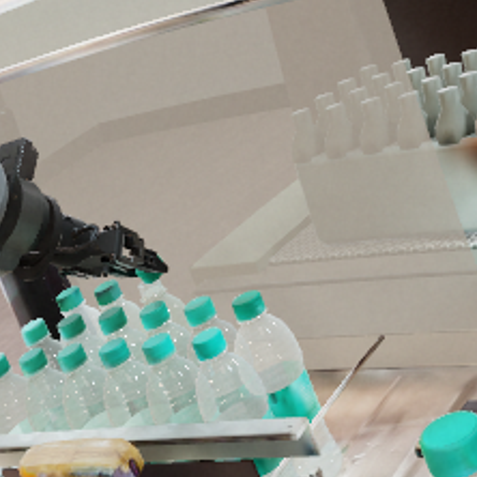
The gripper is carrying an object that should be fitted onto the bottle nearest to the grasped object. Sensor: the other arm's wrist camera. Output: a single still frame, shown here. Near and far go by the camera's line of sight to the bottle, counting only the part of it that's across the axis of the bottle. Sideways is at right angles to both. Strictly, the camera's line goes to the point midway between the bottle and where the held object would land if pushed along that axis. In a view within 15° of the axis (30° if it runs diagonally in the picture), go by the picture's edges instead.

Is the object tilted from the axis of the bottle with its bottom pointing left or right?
Right

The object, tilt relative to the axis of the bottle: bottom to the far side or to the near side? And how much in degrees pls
Far side, 17°
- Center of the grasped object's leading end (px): [154, 272]
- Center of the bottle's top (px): [148, 281]
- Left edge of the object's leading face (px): [143, 281]
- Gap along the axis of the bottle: 8.7 mm
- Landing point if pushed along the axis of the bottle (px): [157, 279]
